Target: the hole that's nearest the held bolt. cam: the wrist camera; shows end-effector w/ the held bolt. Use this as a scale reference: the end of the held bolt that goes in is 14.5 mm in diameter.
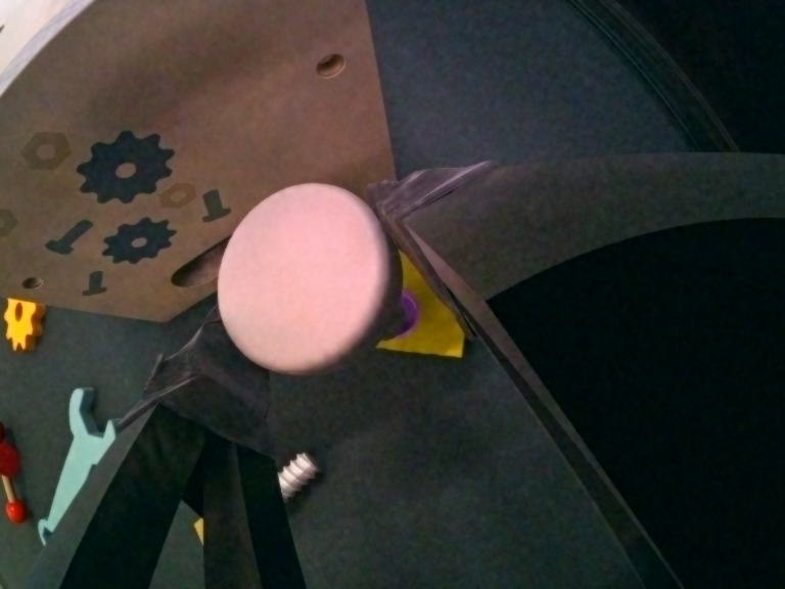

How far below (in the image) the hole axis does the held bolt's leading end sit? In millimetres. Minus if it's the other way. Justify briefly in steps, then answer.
Leading end at (384, 318), hole at (393, 312)
Gap along the axis ≈ 12.3 mm
Pushed straight in, it lands at (387, 321)
Its miss has a component of 9.0 px toward the bottom of the picture
Scale that way ≈ 2.96 px/mm
Offset = 9.0 / 2.96 = 3.0 mm
Answer: 3.0
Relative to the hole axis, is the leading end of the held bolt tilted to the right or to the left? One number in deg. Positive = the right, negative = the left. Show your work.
Leading end at (384, 318)
50 mm back along its center line: (305, 278)
If it were straight, that would be at (354, 295)
The difference has a component of 51.2 px to the left
At about 5.57 px/mm, that's 51.2 / 5.57 = 9.2 mm
Its tail end leans asin(9.2 / 50) = 11° that way, so its leading end points to the right
Answer: 11
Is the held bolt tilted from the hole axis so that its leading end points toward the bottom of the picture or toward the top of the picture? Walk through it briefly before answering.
Leading end at (384, 318)
50 mm back along its center line: (305, 278)
If it were straight, that would be at (354, 295)
The difference has a component of 18.3 px toward the top of the picture
At about 5.7 px/mm, that's 18.3 / 5.7 = 3.2 mm
Its tail end leans asin(3.2 / 50) = 4° that way, so its leading end points toward the bottom of the picture
Answer: Down
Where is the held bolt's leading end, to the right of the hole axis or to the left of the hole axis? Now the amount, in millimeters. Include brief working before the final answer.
Leading end at (384, 318), hole at (393, 312)
Gap along the axis ≈ 12.3 mm
Pushed straight in, it lands at (387, 321)
Its miss has a component of 5.3 px to the left
Scale that way ≈ 2.96 px/mm
Offset = 5.3 / 2.96 = 1.8 mm
Answer: Left, 1.8 mm
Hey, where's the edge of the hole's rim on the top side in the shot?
(392, 289)
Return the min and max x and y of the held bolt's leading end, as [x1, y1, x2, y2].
[362, 296, 406, 341]
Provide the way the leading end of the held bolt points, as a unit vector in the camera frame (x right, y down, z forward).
[0.26, 0.20, 0.94]
